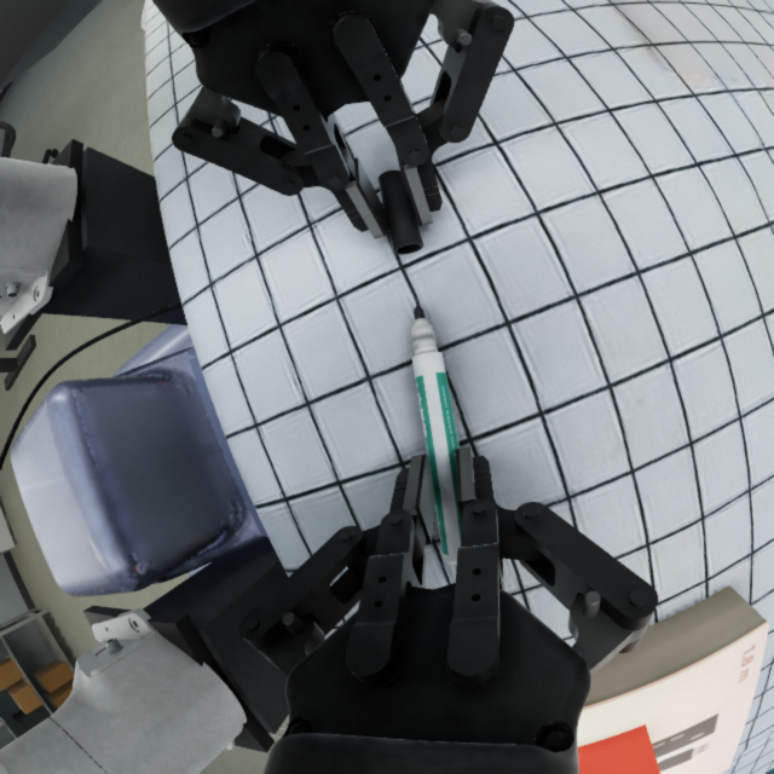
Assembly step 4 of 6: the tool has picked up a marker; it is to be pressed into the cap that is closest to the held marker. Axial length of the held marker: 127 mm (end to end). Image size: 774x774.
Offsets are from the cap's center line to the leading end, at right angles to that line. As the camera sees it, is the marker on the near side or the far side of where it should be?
the far side
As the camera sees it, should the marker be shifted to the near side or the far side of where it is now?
the near side
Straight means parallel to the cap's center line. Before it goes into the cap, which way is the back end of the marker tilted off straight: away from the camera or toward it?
The back end is tilted 8° toward the camera.
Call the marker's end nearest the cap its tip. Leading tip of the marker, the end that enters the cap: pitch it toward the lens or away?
Toward the lens
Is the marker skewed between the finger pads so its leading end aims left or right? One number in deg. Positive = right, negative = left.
0
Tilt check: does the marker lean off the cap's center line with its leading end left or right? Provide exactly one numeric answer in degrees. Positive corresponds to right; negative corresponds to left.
1
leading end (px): (417, 305)
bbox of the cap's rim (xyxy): [396, 244, 420, 253]
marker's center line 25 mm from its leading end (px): (426, 353)
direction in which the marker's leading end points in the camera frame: [-0.16, -0.98, 0.13]
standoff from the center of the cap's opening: 28.0 mm
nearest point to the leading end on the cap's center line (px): (421, 302)
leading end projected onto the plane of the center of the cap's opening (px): (405, 252)
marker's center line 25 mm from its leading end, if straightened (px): (428, 354)
